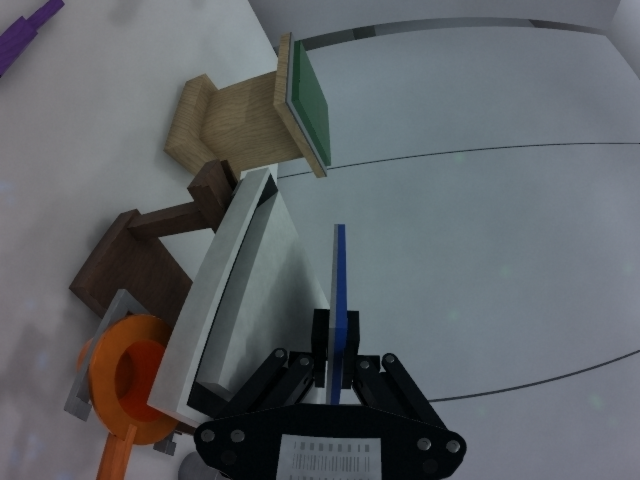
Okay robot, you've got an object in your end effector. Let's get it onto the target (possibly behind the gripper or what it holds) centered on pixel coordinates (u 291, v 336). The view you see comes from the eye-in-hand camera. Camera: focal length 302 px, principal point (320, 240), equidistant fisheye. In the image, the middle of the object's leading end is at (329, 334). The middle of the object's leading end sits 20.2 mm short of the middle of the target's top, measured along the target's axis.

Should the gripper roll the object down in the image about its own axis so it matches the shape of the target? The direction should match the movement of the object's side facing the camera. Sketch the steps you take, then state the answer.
Across its leading end, its midline runs from (325, 399) to (331, 288)
Matched to the target, that would run from (325, 408) to (332, 275)
So it's rolled about 16° up in the image
Final answer: Yes
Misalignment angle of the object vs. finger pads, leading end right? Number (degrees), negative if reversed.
-90
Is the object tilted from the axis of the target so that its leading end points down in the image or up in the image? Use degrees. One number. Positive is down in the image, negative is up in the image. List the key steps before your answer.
Leading end at (329, 334)
10 mm back along its center line: (345, 335)
If it were straight, that would be at (345, 333)
The difference has a component of 1.5 px down in the image
At about 1.63 px/mm, that's 1.5 / 1.63 = 0.9 mm
Its back end leans asin(0.9 / 10) = 5° that way, so its leading end points up in the image
Final answer: -5
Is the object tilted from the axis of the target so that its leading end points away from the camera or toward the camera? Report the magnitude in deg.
14° toward
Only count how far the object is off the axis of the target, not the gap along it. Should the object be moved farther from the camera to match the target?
No
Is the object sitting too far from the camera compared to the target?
Yes
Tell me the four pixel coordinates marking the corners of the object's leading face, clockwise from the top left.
(334, 223), (329, 337), (323, 440), (328, 327)
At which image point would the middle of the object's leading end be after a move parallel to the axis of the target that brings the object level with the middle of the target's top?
(298, 335)
